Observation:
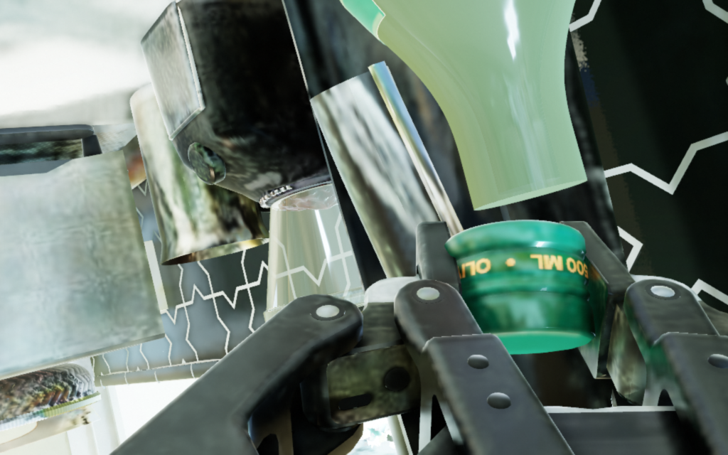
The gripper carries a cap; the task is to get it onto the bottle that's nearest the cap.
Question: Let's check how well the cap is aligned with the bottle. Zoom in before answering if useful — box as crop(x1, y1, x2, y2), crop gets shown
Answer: crop(340, 100, 640, 400)
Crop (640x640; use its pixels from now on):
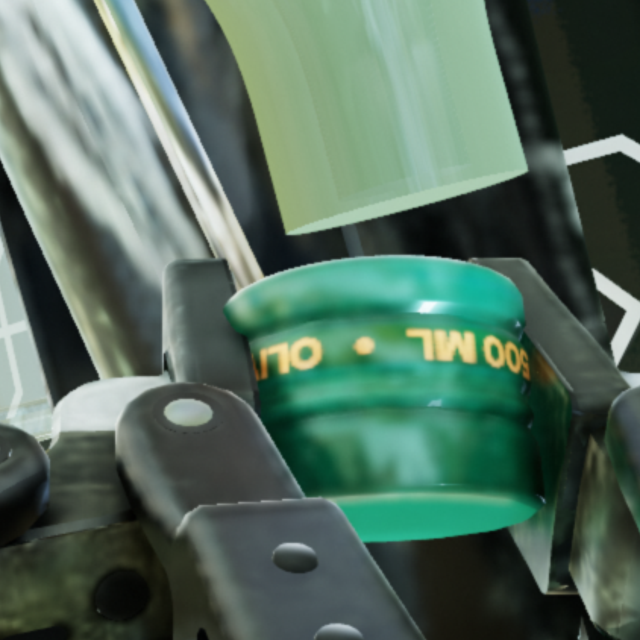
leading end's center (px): (367, 300)
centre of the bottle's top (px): (404, 203)
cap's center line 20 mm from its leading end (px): (382, 489)
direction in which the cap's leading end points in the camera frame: [-0.01, -0.94, 0.33]
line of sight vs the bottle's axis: 87 deg
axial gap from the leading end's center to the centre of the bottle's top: 8.9 mm
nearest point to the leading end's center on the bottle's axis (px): (427, 285)
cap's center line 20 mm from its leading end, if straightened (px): (416, 486)
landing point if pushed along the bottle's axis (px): (345, 219)
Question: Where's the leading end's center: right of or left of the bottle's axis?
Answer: left
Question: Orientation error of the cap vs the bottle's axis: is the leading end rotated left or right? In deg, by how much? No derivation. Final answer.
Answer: right, 9 deg
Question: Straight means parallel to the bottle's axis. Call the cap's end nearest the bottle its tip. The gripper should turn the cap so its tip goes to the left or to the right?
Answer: So the tip goes to the left.
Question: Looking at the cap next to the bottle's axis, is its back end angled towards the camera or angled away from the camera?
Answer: towards
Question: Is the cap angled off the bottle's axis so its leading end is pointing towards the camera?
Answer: no
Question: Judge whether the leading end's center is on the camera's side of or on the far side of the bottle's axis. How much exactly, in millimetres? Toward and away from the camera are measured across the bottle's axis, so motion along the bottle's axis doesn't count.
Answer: Unclear from this view: somewhere between 6.0 mm to the camera's side and 5.0 mm to the far side. I'd look again from closer, or from another side.
